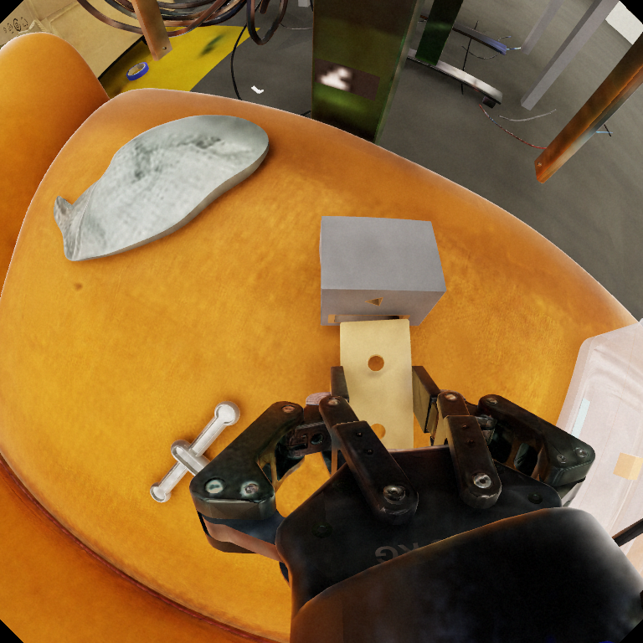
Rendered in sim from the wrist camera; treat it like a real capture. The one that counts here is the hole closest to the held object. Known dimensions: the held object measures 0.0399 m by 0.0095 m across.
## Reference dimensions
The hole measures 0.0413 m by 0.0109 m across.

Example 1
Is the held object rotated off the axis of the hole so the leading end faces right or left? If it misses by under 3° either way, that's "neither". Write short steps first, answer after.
Leading end at (374, 322)
50 mm back along its center line: (376, 408)
If it were straight, that would be at (378, 408)
The difference has a component of 1.9 px left
At about 1.82 px/mm, that's 1.9 / 1.82 = 1.0 mm
Its rear end leans asin(1.0 / 50) = 1° that way, so its leading end points right
Final answer: neither

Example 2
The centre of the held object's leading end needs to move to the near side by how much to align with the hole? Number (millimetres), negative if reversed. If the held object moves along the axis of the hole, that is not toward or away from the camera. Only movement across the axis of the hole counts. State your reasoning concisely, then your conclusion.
Leading end at (374, 322), hole at (368, 319)
Gap along the axis ≈ 3.6 mm
Pushed straight in, it lands at (374, 316)
Its miss has a component of 1.9 px to the near side
Scale that way ≈ 0.65 px/mm
Offset = 1.9 / 0.65 = 2.9 mm
Final answer: -2.9

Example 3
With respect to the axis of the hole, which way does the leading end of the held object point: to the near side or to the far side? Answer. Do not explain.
Near side

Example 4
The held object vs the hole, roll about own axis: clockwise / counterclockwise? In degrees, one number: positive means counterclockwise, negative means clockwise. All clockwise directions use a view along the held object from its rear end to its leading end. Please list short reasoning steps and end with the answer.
Across its leading end, its midline runs from (341, 324) to (408, 320)
Matched to the hole, that would run from (340, 322) to (407, 322)
So it's rolled about 12° counterclockwise
Final answer: 12

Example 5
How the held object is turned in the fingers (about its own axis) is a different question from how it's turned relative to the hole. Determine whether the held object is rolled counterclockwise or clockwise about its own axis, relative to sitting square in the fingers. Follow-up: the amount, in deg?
Counterclockwise, 12°

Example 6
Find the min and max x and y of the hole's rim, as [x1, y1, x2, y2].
[334, 315, 404, 322]
